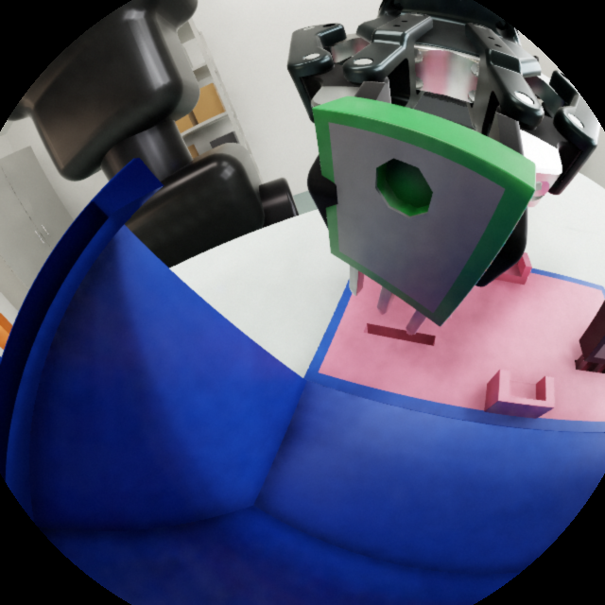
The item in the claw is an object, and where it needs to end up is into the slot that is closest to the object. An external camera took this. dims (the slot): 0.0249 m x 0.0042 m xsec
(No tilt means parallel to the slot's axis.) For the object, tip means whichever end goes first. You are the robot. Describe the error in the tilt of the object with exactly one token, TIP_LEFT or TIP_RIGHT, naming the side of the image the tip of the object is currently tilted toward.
TIP_LEFT
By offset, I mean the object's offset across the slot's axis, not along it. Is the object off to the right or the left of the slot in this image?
The left
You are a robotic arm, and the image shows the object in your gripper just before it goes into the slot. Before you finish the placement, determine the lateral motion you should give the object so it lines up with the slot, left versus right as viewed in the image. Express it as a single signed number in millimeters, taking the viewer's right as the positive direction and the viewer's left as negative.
+5.8 mm
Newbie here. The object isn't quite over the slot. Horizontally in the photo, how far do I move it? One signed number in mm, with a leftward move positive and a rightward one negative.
-5.8 mm
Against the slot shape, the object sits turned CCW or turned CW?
CW
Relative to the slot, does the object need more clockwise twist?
No.
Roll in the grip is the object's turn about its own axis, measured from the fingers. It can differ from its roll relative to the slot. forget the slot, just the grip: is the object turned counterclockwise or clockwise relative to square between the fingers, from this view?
clockwise
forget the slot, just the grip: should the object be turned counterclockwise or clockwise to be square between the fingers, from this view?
counterclockwise
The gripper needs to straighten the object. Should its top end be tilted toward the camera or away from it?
away
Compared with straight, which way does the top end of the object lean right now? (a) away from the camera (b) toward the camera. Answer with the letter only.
b
